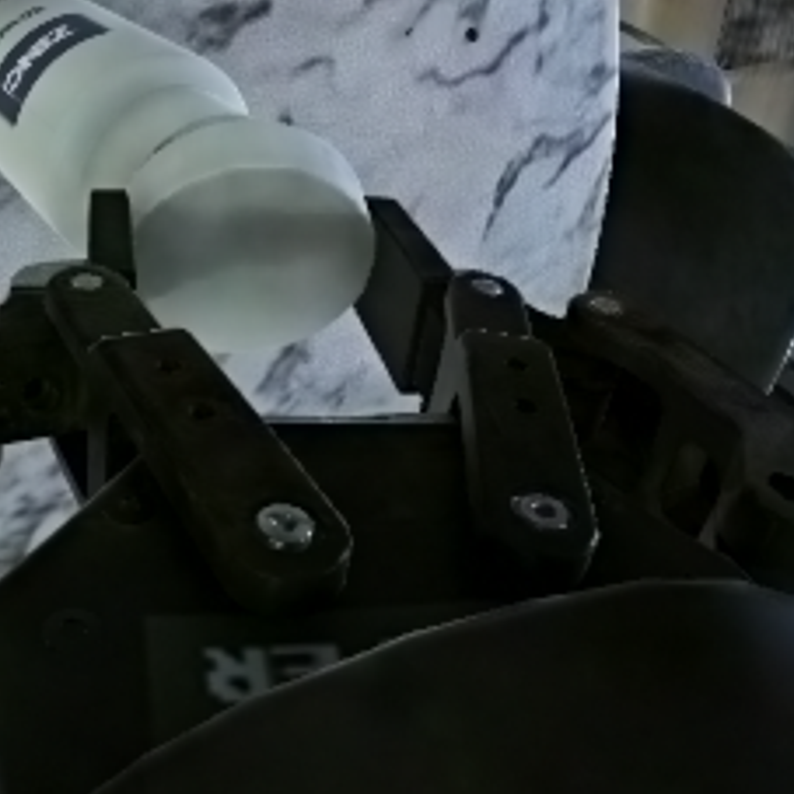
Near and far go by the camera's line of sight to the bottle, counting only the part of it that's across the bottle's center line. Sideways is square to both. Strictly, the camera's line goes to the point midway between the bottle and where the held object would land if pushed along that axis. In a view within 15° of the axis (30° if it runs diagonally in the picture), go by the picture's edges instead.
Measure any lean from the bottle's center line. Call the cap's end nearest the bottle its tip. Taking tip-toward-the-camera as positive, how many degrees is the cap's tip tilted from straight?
-11 degrees
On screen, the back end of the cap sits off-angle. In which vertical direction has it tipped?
Down
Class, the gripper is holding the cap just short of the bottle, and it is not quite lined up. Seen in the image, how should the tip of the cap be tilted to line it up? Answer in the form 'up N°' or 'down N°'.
down 27°
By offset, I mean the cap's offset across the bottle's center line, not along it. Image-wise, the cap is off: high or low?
High
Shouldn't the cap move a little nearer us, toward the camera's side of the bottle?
No
